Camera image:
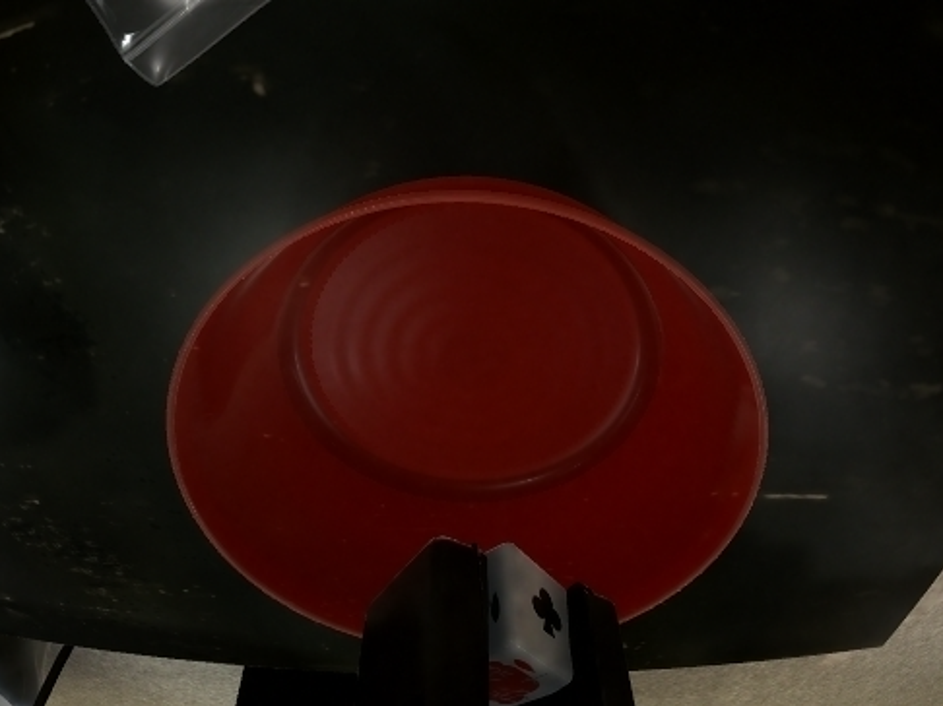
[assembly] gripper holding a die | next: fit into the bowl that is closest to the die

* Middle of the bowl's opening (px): (463, 498)
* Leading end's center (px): (496, 585)
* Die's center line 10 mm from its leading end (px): (498, 645)
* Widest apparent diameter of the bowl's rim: 588 px
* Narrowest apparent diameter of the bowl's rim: 443 px
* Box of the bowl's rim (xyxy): [172, 206, 759, 650]
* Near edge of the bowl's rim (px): (462, 202)
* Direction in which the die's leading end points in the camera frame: [-0.03, -0.68, 0.73]
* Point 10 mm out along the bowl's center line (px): (462, 537)
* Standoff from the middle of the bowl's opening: 30.3 mm
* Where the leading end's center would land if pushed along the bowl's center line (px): (494, 447)

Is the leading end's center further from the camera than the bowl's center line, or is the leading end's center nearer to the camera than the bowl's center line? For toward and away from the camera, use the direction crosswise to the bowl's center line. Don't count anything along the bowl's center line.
Nearer

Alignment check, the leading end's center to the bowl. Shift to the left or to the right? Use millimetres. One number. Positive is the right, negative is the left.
-5.5

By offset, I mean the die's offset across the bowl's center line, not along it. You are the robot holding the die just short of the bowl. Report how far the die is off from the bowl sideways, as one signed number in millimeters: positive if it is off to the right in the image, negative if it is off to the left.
+5.5 mm

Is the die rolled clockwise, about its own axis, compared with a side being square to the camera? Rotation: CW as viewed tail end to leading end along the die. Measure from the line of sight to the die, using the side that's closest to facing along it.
No

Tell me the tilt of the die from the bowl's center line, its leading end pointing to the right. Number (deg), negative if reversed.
-1

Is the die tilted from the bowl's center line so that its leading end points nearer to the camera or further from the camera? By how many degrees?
0 degrees
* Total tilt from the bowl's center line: 1 degree
